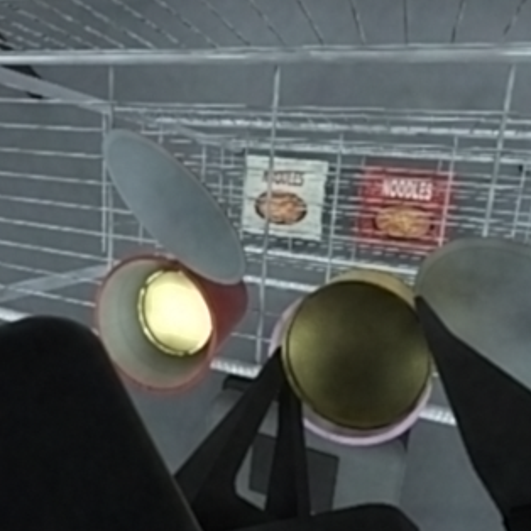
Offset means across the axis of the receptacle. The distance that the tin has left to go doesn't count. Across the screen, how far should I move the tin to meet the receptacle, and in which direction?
3.2 mm to the left
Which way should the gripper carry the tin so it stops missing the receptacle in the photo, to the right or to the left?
It should carry it to the left.
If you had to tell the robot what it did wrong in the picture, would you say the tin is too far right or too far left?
I'd say it's too far right.
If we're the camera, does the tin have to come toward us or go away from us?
away from us
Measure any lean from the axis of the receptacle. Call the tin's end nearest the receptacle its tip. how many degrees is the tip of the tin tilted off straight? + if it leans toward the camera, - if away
-4°
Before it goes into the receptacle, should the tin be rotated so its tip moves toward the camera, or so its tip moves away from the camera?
It should be rotated so its tip moves toward the camera.
